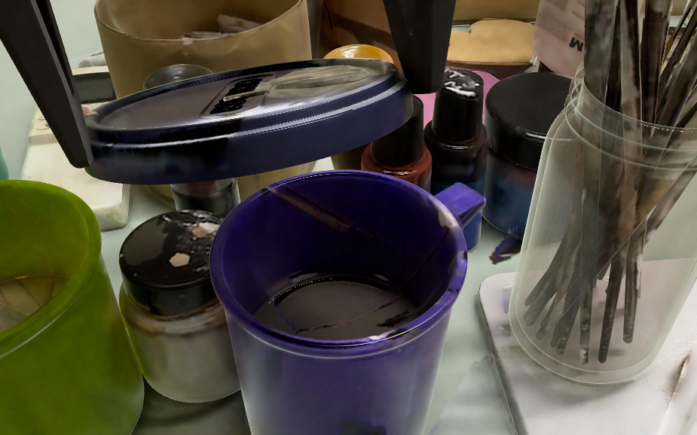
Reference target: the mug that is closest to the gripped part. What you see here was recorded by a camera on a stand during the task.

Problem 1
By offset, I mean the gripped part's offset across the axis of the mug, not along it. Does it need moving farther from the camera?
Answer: Yes.
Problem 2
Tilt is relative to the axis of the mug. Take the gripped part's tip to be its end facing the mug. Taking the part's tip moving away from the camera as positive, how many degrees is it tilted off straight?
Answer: -21.1°
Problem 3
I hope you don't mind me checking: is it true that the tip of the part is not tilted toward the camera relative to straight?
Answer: No
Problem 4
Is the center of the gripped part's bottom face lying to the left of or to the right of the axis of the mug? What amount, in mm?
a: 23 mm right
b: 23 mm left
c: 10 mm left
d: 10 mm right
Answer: b
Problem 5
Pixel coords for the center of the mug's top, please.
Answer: (338, 245)
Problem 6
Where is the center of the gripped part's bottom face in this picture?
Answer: (251, 129)
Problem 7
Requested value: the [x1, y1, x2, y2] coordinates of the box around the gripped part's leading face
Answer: [84, 92, 413, 184]
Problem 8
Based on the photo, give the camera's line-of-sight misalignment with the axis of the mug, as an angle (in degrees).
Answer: 46.0
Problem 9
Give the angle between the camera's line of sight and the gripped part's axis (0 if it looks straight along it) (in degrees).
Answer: 77.8
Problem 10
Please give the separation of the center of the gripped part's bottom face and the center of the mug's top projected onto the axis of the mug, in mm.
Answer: 52
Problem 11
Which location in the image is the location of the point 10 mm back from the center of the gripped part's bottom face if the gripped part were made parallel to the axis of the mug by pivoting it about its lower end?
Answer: (247, 97)
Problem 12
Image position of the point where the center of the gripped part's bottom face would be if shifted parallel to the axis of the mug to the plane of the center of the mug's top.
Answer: (269, 263)
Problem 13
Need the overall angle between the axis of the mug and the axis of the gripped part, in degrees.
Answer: 21.8
